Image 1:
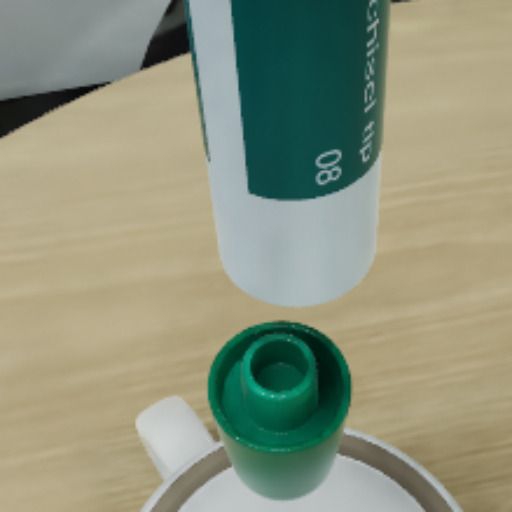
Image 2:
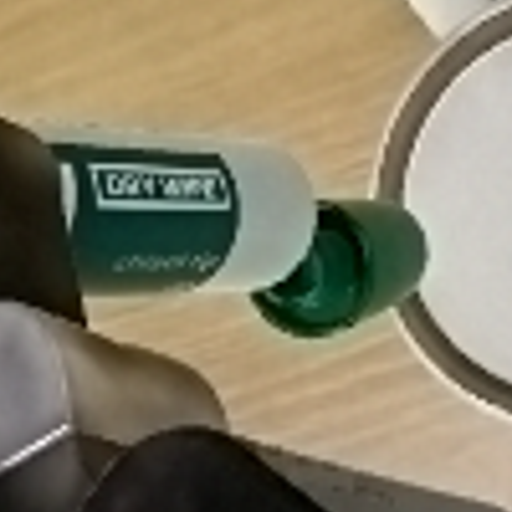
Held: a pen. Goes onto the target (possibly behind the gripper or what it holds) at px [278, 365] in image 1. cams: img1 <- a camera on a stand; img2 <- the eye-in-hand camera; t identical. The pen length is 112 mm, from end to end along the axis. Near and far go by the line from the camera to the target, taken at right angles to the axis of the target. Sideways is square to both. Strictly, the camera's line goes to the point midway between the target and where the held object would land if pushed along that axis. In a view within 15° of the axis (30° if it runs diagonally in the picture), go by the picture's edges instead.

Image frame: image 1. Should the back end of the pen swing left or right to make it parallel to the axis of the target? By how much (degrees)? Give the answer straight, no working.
Right, 1.2°
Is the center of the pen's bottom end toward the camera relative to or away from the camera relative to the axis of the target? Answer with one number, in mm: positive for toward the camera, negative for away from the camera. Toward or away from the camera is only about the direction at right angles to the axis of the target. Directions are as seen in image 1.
-8.3
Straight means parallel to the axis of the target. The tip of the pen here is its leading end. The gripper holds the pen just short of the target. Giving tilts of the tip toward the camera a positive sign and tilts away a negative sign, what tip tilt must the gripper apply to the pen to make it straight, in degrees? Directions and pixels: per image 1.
-3.7°
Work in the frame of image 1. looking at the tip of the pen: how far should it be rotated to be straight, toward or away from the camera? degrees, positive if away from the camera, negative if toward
+3.7°
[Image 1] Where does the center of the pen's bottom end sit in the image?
(297, 245)
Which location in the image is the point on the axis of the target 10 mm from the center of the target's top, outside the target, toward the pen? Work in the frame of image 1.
(277, 324)
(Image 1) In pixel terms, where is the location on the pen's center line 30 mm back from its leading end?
(289, 35)
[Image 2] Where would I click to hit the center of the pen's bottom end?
(249, 214)
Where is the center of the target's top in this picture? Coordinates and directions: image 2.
(289, 273)
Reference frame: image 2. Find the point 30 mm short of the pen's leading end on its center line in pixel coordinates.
(102, 212)
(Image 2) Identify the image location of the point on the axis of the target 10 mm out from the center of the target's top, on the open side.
(252, 281)
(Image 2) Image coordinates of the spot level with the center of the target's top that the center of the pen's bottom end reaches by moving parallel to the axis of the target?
(301, 207)
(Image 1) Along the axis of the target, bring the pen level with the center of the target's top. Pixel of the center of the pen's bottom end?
(297, 306)
